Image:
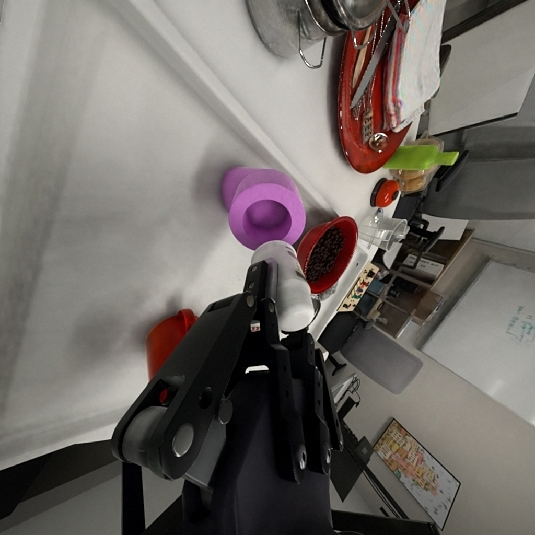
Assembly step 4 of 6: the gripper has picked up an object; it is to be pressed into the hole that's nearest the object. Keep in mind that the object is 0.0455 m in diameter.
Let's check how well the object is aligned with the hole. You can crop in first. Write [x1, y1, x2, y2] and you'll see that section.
[160, 110, 370, 320]
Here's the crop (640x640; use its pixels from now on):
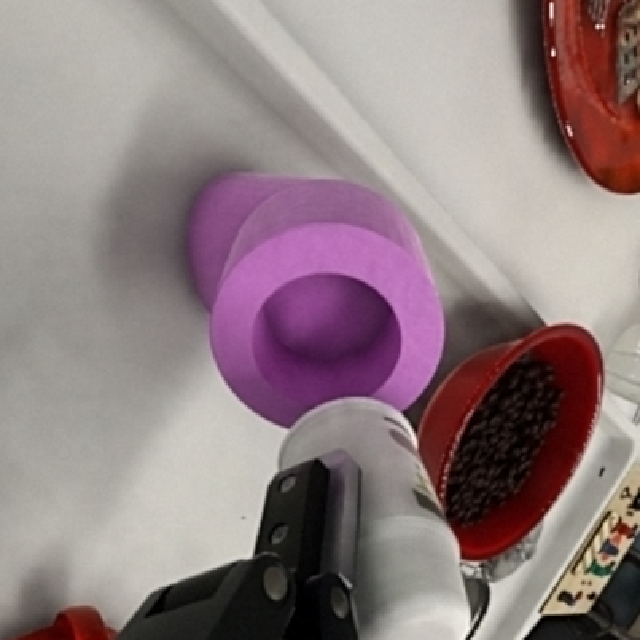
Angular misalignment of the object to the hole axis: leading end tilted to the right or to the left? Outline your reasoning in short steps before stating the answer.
Leading end at [347, 459]
50 mm back along its center line: [388, 574]
If it were straight, that would be at [350, 591]
The difference has a component of 37.2 px to the right
At about 3.96 px/mm, that's 37.2 / 3.96 = 9.4 mm
Its back end leans asin(9.4 / 50) = 11° that way, so its leading end points to the left
Answer: left
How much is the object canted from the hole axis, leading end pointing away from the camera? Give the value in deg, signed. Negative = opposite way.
+7
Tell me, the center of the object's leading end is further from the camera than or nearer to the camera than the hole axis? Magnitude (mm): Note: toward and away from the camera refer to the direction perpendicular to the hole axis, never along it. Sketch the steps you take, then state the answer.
Leading end at [347, 459], hole at [326, 347]
Gap along the axis ≈ 19.4 mm
Pushed straight in, it lands at [346, 421]
Its miss has a component of 74.8 px further from the camera
Scale that way ≈ 2.53 px/mm
Offset = 74.8 / 2.53 = 29.6 mm
Answer: 29.6 mm further
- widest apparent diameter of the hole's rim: 151 px
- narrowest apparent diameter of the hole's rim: 134 px
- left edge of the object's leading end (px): [277, 467]
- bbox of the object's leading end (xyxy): [277, 396, 414, 512]
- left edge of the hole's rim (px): [251, 348]
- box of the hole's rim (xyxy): [251, 272, 401, 407]
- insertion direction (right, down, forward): [0.01, -0.70, 0.71]
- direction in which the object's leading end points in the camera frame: [-0.18, -0.60, 0.78]
